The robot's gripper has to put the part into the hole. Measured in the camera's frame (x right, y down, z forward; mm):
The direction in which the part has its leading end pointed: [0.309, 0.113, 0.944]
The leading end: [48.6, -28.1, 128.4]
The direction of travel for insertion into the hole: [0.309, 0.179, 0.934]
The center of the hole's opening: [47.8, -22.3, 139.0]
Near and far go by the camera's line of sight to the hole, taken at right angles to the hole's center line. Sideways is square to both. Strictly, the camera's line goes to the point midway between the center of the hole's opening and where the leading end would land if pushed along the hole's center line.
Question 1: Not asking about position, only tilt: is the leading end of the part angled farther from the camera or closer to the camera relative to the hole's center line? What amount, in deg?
4 degrees farther

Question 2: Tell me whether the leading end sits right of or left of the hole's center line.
right

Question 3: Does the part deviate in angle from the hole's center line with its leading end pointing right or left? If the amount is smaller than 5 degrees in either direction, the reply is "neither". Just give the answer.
neither

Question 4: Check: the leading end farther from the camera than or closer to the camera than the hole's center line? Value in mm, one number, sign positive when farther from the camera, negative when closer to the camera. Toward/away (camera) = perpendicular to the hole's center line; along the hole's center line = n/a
4
